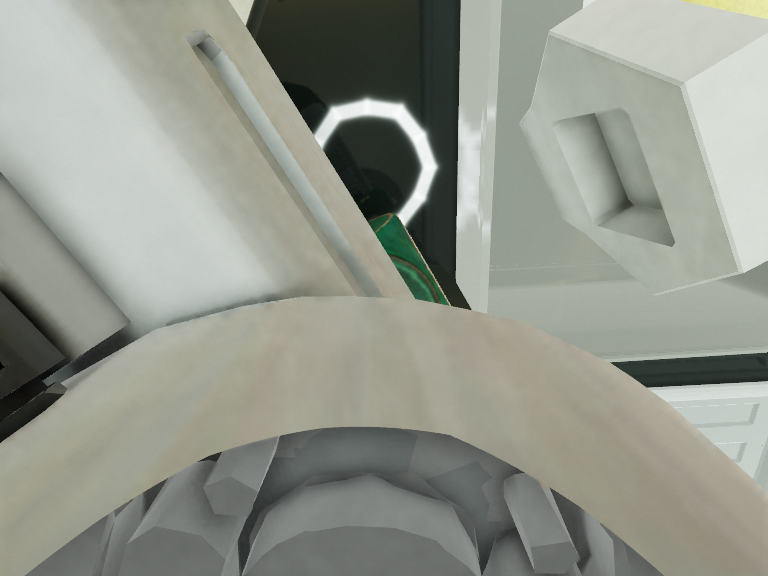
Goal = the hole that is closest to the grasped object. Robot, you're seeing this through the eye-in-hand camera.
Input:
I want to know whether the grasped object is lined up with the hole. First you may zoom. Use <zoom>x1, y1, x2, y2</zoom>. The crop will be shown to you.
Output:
<zoom>310, 10, 720, 420</zoom>
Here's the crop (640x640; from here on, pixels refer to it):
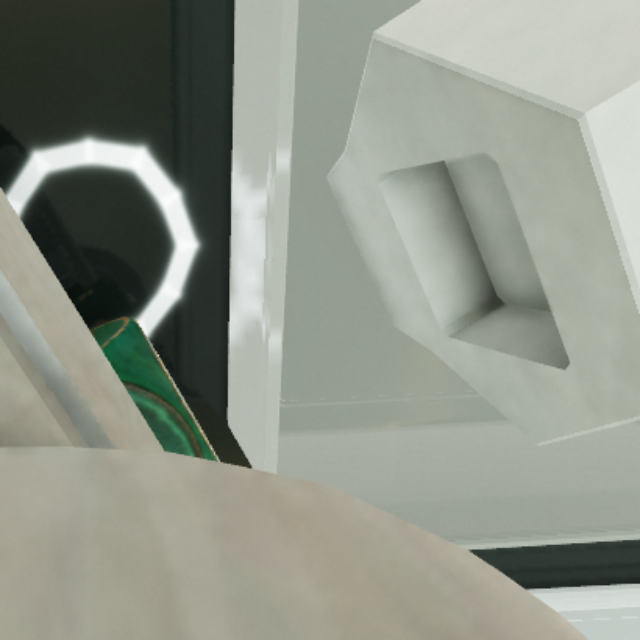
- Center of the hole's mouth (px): x=462, y=262
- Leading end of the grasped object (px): x=182, y=397
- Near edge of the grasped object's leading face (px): x=180, y=396
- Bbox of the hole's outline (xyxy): [374, 149, 574, 373]
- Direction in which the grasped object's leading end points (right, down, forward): [0.85, -0.50, -0.13]
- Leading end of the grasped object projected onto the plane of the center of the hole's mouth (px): x=460, y=234
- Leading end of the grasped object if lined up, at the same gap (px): x=195, y=418
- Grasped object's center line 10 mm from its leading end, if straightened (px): x=149, y=417

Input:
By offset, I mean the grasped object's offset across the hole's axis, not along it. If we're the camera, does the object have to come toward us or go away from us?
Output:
away from us

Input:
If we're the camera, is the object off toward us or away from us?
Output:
toward us

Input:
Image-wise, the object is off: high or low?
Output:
High

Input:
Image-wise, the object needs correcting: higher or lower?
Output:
Lower

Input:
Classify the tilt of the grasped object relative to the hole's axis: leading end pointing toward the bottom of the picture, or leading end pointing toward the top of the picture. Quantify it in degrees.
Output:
0°

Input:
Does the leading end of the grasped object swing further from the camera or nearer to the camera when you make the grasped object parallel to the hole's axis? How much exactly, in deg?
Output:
0°
